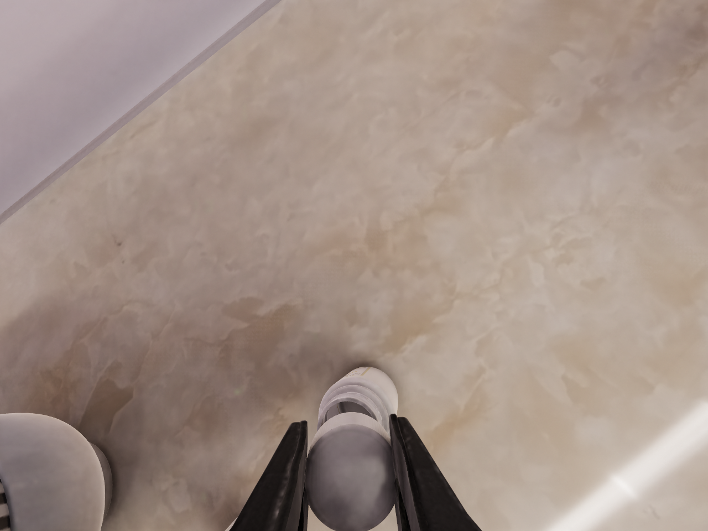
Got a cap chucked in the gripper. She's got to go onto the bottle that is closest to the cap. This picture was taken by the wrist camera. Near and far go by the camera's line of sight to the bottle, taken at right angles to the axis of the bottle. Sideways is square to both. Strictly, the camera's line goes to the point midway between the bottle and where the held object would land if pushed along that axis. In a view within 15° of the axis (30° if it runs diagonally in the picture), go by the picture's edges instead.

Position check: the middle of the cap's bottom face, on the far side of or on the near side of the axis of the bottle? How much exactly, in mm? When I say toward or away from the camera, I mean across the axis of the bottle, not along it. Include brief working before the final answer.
Leading end at x=351, y=458, bottle at x=347, y=432
Gap along the axis ≈ 10.3 mm
Pushed straight on, it lands at x=356, y=446
Its miss has a component of 6.0 px to the far side
Scale that way ≈ 2.83 px/mm
Offset = 6.0 / 2.83 = 2.1 mm
Final answer: far side, 2.1 mm
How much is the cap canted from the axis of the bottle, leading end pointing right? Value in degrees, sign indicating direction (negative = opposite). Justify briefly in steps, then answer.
Leading end at x=351, y=458
10 mm back along its center line: x=351, y=473
If it were straight, that would be at x=345, y=472
The difference has a component of 6.1 px right
At about 3.52 px/mm, that's 6.1 / 3.52 = 1.7 mm
Its tail end leans asin(1.7 / 10) = 10° that way, so its leading end points left
Final answer: -10
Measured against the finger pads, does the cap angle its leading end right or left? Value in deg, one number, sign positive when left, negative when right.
0
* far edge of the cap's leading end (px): x=330, y=502
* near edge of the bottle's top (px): x=363, y=402
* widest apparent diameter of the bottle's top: 72 px
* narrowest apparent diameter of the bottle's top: 63 px
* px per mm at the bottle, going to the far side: 2.8
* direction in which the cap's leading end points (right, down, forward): [-0.01, 0.21, 0.98]
